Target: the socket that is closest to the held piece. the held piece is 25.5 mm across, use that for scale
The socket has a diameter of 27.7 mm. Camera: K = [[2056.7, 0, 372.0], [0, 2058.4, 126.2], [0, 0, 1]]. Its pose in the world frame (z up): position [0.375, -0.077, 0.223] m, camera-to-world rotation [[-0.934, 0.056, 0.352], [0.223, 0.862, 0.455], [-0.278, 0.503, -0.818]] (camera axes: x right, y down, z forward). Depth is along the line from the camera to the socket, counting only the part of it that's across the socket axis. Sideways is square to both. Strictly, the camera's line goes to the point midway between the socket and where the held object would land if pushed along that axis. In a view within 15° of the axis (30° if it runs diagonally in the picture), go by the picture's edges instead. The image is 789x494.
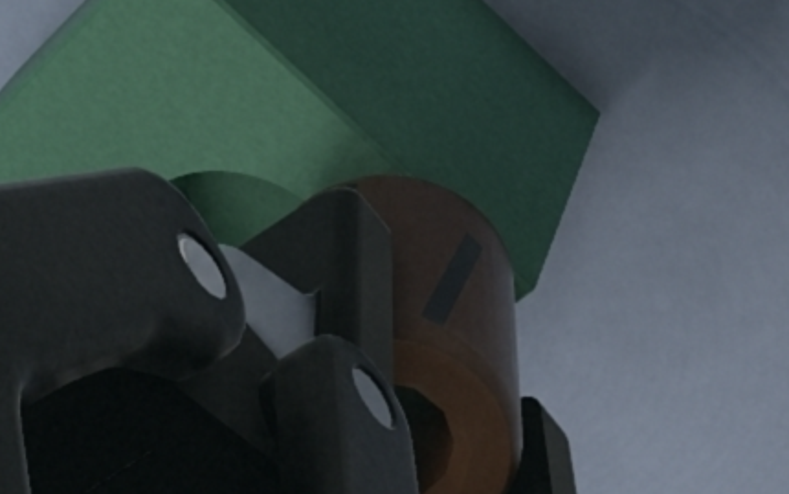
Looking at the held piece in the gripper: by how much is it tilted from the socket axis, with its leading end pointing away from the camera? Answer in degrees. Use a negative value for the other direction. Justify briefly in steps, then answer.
Leading end at (388,276)
10 mm back along its center line: (385,327)
If it were straight, that would be at (361,333)
The difference has a component of 15.0 px towards the camera
At about 7.8 px/mm, that's 15.0 / 7.8 = 1.9 mm
Its tail end leans asin(1.9 / 10) = 11° that way, so its leading end points away from the camera
Final answer: 11
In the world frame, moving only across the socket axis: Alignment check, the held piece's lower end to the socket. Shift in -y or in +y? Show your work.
Move right ≈ -13.6 mm, along [-0.80, 0.60, 0.00]
Move away from the camera ≈ 14.2 mm, along [0.60, 0.80, 0.00]
y: -13.6 × 0.6 + 14.2 × 0.8 = 3.2 mm
Final answer: +y
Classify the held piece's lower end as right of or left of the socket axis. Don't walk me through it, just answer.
right
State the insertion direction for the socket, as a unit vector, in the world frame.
[0.00, 0.00, -1.00]
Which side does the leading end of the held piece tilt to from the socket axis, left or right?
left
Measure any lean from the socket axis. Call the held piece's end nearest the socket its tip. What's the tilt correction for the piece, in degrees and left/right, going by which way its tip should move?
11° right
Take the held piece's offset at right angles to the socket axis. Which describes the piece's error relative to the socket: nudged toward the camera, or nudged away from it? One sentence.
It's nudged toward the camera.
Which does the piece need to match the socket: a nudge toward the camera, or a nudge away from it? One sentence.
It needs a nudge away from the camera.
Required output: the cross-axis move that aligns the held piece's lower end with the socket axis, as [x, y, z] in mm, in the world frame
[19.4, 3.2, 0.0]
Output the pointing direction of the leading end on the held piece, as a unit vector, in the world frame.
[0.26, 0.04, -0.96]
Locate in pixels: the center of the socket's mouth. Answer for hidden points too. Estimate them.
(241,279)
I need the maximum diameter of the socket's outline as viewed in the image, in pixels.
254
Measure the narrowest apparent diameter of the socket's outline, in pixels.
193
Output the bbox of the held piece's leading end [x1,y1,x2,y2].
[267, 168, 510, 380]
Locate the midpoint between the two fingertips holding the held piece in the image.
(375,359)
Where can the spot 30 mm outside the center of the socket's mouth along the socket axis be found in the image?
(139,454)
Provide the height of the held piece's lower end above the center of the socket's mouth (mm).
5.2
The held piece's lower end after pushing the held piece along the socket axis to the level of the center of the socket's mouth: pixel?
(402,248)
